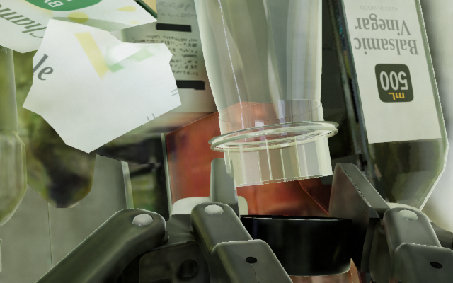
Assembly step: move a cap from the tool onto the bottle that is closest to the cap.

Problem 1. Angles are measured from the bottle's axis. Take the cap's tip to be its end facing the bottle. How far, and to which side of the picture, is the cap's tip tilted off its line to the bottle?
8° to the right

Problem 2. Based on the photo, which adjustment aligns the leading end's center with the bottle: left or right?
Left

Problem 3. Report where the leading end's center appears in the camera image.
x=288, y=216

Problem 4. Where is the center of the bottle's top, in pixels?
x=278, y=181

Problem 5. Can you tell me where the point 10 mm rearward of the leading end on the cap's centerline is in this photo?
x=287, y=247

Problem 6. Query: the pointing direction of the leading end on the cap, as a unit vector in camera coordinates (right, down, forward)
[0.03, -0.99, 0.12]

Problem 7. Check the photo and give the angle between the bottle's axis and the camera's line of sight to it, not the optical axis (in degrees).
88

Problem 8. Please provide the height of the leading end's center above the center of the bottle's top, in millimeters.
12.0

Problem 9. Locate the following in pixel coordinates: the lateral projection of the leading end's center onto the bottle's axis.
x=283, y=217

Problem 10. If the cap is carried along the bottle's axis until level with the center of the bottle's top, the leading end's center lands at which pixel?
x=283, y=180

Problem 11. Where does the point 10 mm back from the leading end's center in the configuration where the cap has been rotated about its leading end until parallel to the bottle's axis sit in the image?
x=292, y=247
